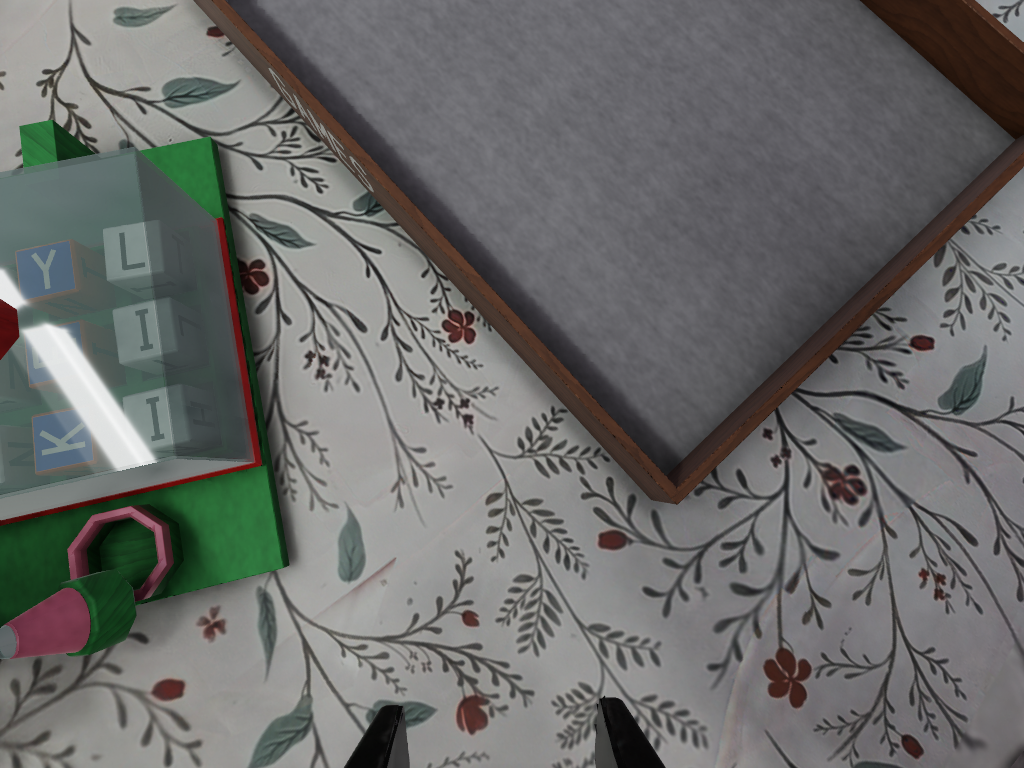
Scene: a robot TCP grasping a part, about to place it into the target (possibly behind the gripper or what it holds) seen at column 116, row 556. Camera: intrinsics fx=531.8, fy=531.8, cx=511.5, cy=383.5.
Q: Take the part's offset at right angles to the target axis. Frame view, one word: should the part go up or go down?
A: up

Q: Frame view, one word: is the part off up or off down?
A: down

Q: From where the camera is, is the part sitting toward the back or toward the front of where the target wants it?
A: front

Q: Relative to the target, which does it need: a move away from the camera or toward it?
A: away

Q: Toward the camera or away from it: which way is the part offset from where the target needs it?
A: Toward

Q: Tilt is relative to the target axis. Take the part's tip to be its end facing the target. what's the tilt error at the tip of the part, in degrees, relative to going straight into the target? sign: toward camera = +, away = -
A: +25°
